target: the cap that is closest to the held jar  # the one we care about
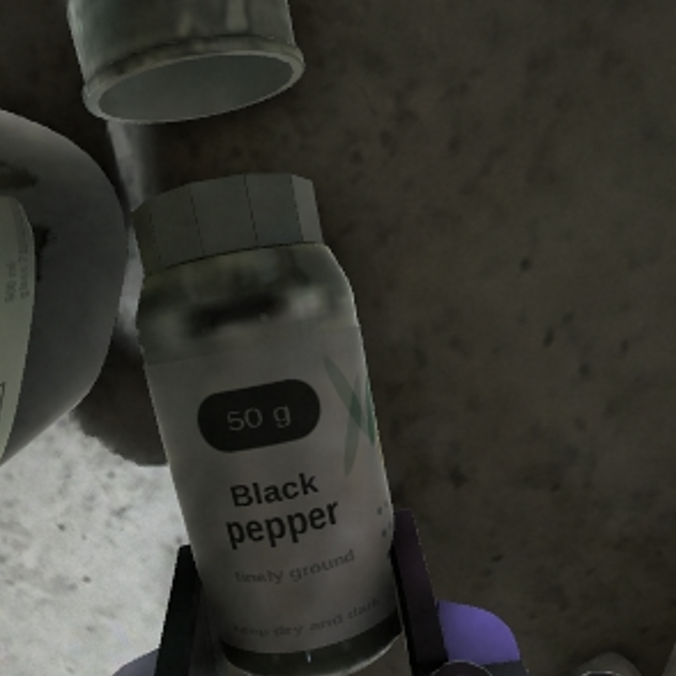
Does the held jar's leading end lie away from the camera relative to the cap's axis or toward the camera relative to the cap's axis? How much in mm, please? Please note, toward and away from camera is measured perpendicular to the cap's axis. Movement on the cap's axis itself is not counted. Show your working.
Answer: Leading end at (223, 203), cap at (197, 90)
Gap along the axis ≈ 21.5 mm
Pushed straight in, it lands at (196, 86)
Its miss has a component of 3.2 px toward the camera
Scale that way ≈ 1.61 px/mm
Offset = 3.2 / 1.61 = 2.0 mm
So: toward, 2.0 mm

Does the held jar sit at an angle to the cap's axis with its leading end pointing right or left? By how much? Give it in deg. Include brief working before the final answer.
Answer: Leading end at (223, 203)
50 mm back along its center line: (273, 441)
If it were straight, that would be at (277, 433)
The difference has a component of 5.6 px left
At about 4.53 px/mm, that's 5.6 / 4.53 = 1.2 mm
Its rear end leans asin(1.2 / 50) = 1° that way, so its leading end points right
So: right, 1°

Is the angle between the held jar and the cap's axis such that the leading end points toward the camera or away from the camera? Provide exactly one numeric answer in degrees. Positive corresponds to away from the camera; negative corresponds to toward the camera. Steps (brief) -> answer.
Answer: If it were straight, the held jar would be seen about 84° from end-on
It's seen about 77° from end-on
Its rear end leans 84 - 77 = 7° toward the camera, so its leading end points away from the camera
So: 7
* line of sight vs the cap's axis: 75°
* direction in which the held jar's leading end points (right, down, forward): [-0.19, -0.97, -0.15]
